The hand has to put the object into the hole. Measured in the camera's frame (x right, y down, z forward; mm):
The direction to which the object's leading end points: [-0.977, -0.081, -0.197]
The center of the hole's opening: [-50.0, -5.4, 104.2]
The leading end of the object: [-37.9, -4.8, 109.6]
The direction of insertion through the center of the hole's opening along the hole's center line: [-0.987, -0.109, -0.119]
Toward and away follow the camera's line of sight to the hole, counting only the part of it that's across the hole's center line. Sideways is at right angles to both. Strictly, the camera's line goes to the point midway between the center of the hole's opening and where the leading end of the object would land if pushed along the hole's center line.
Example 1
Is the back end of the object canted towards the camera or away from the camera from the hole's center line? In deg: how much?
away, 5 degrees
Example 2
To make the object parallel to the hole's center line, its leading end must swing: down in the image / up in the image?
up
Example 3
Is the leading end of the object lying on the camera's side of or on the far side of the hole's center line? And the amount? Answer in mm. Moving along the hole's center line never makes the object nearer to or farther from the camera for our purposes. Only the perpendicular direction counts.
far side, 3.9 mm
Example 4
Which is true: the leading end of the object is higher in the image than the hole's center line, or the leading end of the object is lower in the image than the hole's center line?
higher
